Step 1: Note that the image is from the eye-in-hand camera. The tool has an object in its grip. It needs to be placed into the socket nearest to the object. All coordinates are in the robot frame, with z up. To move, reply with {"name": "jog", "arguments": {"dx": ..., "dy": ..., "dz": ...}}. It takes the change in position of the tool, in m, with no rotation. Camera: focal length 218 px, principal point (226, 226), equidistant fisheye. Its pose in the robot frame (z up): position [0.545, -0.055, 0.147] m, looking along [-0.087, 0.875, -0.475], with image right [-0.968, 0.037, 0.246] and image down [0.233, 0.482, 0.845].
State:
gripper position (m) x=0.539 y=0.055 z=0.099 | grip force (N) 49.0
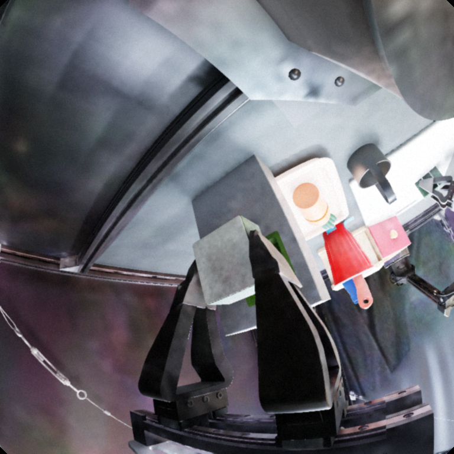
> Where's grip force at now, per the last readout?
49.0 N
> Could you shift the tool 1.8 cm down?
{"name": "jog", "arguments": {"dx": 0.000, "dy": 0.000, "dz": -0.018}}
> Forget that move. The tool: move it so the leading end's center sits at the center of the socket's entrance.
{"name": "jog", "arguments": {"dx": -0.018, "dy": 0.035, "dz": -0.004}}
